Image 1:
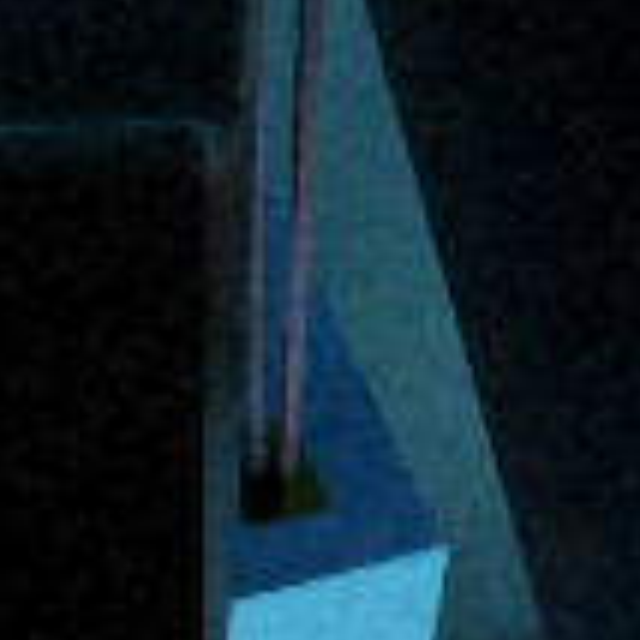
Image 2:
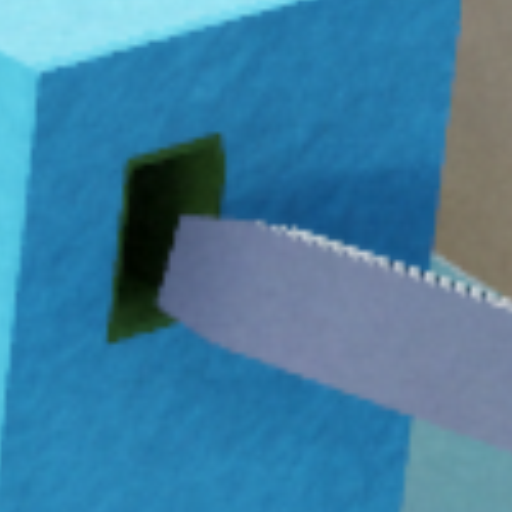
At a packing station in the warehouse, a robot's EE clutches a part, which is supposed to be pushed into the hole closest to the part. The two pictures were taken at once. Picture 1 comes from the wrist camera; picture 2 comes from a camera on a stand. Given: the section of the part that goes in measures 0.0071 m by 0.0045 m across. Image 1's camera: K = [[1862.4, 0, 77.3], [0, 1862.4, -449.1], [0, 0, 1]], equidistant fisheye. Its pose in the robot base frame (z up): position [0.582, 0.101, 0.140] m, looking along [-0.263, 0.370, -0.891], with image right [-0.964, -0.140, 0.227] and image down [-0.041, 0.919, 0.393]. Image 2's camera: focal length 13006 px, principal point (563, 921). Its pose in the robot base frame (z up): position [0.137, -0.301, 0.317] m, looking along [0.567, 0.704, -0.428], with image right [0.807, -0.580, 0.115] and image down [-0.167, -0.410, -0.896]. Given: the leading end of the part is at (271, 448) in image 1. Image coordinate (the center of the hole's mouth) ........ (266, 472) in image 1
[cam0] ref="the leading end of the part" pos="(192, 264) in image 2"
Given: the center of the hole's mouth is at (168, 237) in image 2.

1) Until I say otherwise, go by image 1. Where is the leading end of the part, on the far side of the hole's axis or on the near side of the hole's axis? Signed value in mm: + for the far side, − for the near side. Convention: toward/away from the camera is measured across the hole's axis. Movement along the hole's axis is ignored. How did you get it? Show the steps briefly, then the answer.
Image 1: leading end at (271, 448), hole at (266, 472)
Image 2: leading end at (192, 264), hole at (168, 237)
Let g be the gap along the axis, d the offset away from image 1's camera, and s the offset to the right in image 1
s ≈ 0.3 mm
In image 1 it looks 2.1 mm out along the axis: 0.6 g + 0.8 d = 2.1
In image 2 it looks 0.8 mm across the axis (down is positive): 0.98 d + 0.18 s = 0.8
Solving: g = 2.5 mm, d = 0.8 mm
Answer: 0.8

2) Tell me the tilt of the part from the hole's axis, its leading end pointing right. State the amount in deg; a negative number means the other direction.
0

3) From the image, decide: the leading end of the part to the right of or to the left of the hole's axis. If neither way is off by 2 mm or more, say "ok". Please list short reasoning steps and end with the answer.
Leading end at (271, 448), hole at (266, 472)
Gap along the axis ≈ 2.5 mm
Pushed straight in, it lands at (270, 466)
Its miss has a component of 3.8 px right
Scale that way ≈ 11.78 px/mm
Offset = 3.8 / 11.78 = 0.3 mm
Answer: ok

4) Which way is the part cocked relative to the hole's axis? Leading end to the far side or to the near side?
Far side

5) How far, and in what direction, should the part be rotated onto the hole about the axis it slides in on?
19 degrees counterclockwise

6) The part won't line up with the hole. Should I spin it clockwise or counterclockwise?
Spin it 19° counterclockwise.

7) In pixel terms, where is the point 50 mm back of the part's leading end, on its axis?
(291, 35)

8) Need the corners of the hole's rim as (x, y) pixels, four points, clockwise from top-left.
(211, 440), (288, 422), (324, 504), (243, 524)

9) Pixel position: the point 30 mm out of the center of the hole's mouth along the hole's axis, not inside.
(275, 233)

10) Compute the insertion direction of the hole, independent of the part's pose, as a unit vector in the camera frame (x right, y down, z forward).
[0.04, 0.91, 0.41]

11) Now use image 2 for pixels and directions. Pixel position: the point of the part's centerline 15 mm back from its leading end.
(396, 337)

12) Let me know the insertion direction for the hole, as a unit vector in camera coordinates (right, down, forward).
[-0.72, -0.37, 0.58]

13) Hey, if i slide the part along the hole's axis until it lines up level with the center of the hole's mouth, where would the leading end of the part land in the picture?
(160, 248)

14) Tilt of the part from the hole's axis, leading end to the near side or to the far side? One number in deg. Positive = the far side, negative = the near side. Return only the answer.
1

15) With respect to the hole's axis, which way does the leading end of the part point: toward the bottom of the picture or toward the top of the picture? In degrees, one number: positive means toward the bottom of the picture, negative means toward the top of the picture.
5

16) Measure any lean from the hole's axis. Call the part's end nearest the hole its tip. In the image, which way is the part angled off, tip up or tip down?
Tip down
